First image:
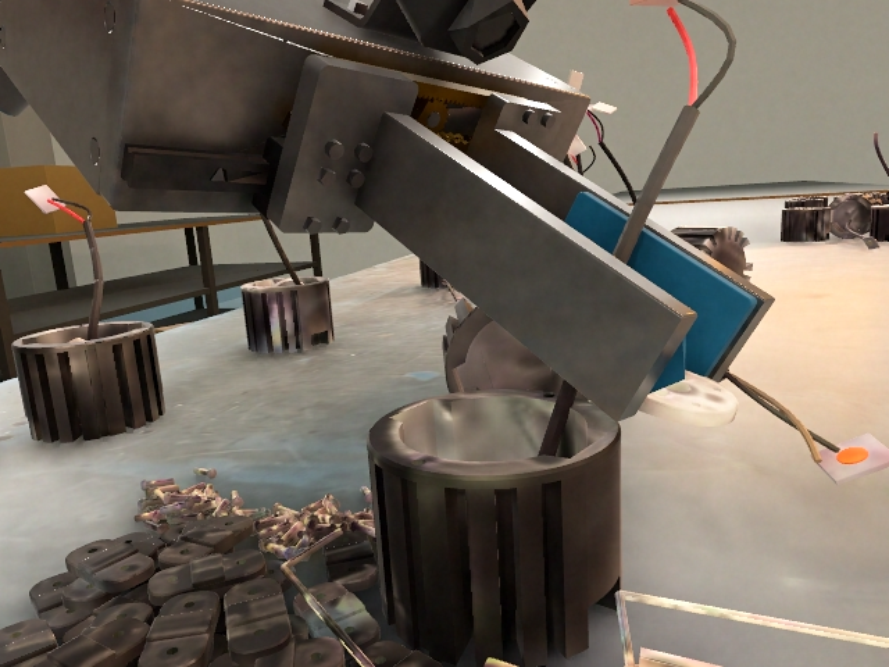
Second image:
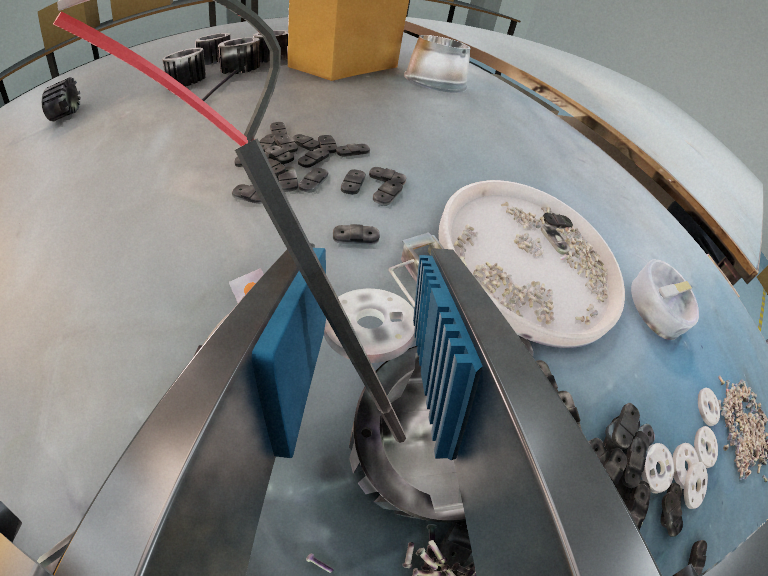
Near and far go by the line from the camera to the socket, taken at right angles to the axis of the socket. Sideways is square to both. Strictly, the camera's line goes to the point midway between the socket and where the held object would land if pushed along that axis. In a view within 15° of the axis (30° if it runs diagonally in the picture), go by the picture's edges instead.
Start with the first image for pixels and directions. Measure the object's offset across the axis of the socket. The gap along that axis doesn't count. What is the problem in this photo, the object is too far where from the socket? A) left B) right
B
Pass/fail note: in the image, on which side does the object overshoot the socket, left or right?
Right
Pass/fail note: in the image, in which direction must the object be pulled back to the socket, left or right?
Left
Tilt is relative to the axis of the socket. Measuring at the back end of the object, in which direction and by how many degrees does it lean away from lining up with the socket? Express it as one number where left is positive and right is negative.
-14°
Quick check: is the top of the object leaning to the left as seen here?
No.
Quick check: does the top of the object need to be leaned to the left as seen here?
Yes.
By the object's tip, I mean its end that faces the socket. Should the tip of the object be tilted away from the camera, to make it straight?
No
